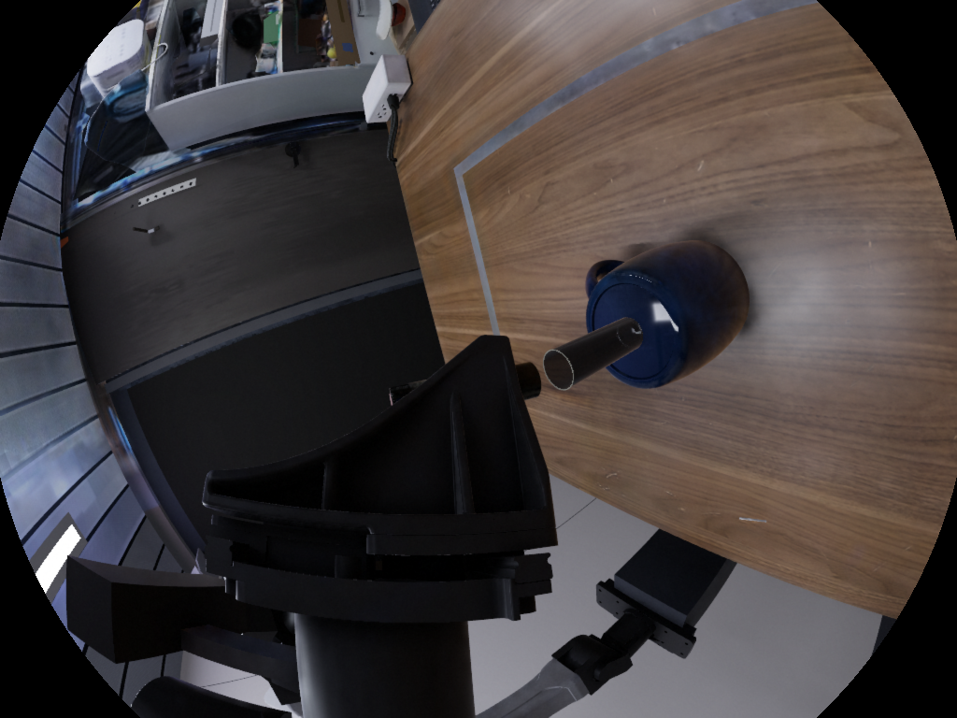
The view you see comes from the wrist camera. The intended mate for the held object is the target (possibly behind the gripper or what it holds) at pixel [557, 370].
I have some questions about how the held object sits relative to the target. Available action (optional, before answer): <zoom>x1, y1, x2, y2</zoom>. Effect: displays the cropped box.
<zoom>500, 330, 600, 430</zoom>
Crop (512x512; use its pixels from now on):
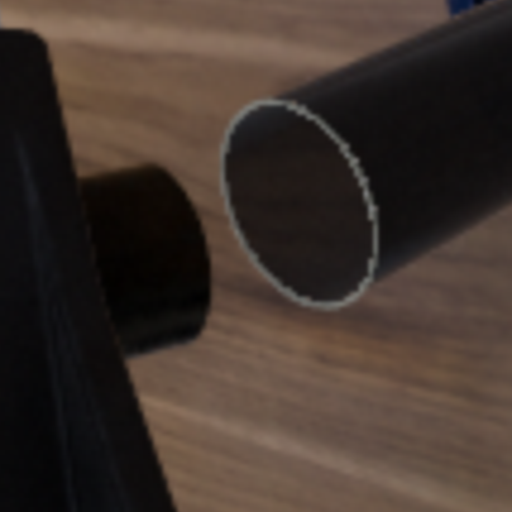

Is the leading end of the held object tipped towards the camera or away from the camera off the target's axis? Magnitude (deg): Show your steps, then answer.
If it were straight, the held object would be seen about 56° from end-on
It's seen about 64° from end-on
Its rear end leans 64 - 56 = 8° away from the camera, so its leading end points towards the camera
=> towards, 8 deg

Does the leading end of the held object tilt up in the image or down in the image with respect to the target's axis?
down

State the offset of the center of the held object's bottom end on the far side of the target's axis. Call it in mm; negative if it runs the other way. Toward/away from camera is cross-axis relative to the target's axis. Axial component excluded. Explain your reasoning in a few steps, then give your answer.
Leading end at (167, 253), target at (295, 205)
Gap along the axis ≈ 9.5 mm
Pushed straight in, it lands at (248, 214)
Its miss has a component of 45.6 px away from the camera
Scale that way ≈ 7.04 px/mm
Offset = 45.6 / 7.04 = 6.5 mm
=> 6.5

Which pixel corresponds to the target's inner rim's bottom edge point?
(340, 301)

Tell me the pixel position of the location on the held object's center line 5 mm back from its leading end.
(115, 265)

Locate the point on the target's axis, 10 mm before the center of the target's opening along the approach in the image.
(209, 248)

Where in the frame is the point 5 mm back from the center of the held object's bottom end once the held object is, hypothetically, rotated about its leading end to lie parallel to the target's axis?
(123, 274)
